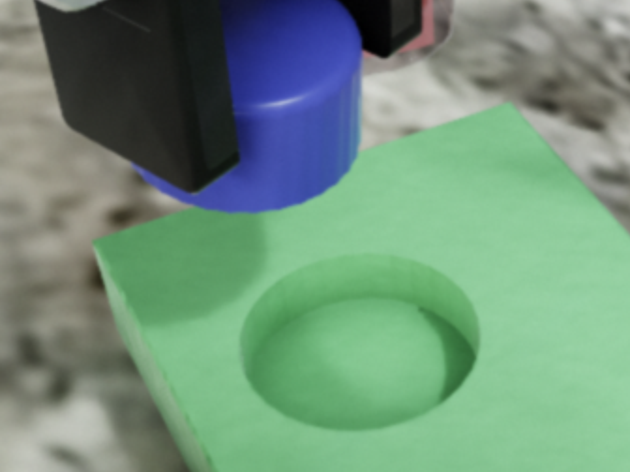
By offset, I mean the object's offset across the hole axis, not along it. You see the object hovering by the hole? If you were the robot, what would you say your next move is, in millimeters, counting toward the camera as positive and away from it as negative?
+12 mm
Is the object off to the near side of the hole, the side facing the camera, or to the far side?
far
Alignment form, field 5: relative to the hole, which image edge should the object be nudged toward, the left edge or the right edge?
Right edge
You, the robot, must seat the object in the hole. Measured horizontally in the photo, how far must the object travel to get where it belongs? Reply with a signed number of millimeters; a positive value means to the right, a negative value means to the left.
+12 mm
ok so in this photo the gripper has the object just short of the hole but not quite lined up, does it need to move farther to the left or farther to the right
farther to the right
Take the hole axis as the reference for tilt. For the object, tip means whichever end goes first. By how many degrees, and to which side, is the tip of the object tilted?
5.9° to the left
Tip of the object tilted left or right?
Left
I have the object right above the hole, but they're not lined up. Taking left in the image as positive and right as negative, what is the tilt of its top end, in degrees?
-5.9°
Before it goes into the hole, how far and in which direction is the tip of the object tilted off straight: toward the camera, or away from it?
3.2° away from the camera
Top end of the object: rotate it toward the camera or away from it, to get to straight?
Away
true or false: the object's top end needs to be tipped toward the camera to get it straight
false
